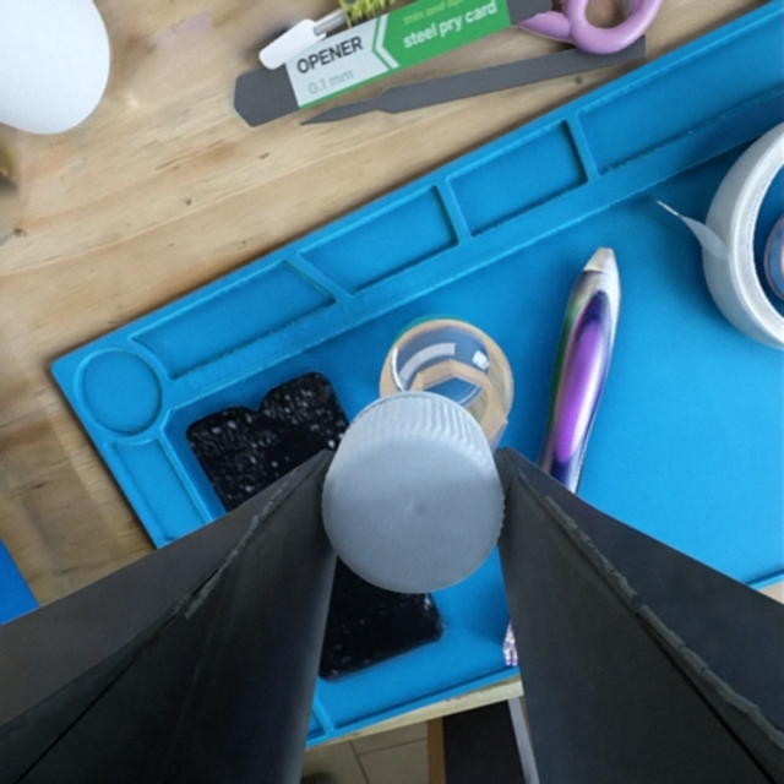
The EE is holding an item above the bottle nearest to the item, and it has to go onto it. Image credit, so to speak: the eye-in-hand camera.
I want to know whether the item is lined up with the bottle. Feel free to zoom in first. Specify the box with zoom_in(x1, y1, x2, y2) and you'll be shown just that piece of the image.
zoom_in(290, 250, 580, 540)
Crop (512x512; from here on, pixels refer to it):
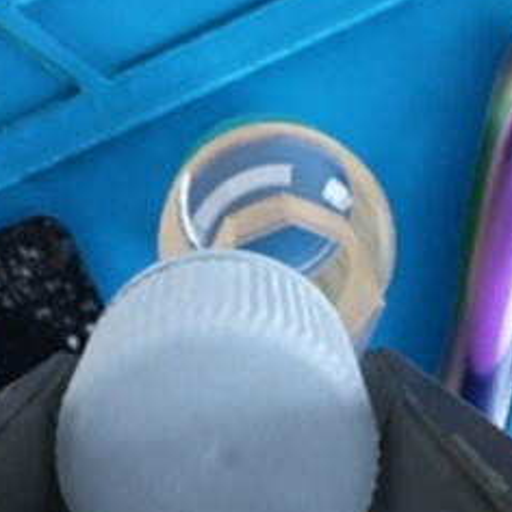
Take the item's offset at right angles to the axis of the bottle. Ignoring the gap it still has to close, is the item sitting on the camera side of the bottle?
No
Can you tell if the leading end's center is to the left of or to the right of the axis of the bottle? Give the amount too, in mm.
Left, 11 mm
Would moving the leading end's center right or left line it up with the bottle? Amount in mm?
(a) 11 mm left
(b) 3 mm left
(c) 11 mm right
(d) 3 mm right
c
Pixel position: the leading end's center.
(219, 376)
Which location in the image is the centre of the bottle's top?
(291, 304)
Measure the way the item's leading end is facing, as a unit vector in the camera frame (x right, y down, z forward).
[0.06, -0.24, 0.97]
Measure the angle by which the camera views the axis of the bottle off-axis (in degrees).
16°
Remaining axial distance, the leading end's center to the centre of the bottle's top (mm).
23 mm
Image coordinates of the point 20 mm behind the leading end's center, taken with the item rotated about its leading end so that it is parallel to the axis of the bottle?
(218, 448)
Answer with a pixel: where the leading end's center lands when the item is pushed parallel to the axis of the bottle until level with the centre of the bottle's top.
(220, 320)
